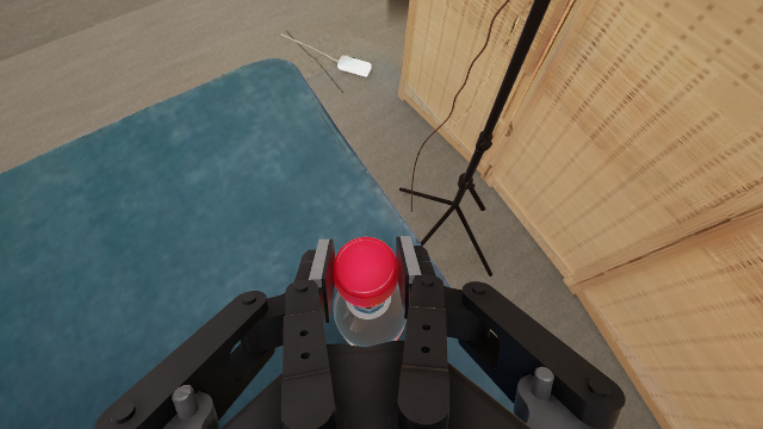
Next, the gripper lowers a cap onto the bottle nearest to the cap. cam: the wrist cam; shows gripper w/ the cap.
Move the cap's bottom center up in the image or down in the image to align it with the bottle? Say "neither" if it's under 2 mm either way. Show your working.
Bottom at (366, 275), bottle at (367, 290)
Gap along the axis ≈ 53.8 mm
Pushed straight on, it lands at (369, 295)
Its miss has a component of 5.6 px down in the image
Scale that way ≈ 1.57 px/mm
Offset = 5.6 / 1.57 = 3.6 mm
=> Up
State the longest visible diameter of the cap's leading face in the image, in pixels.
63 px
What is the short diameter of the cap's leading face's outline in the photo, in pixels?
61 px
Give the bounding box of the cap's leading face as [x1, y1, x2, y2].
[334, 245, 397, 307]
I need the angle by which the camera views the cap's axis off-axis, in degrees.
15°
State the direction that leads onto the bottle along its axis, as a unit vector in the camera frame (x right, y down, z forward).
[0.00, 0.40, 0.92]
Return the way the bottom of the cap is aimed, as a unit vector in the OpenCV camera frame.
[-0.02, 0.42, 0.91]
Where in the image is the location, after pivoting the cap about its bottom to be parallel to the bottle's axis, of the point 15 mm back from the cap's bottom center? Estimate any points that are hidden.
(365, 267)
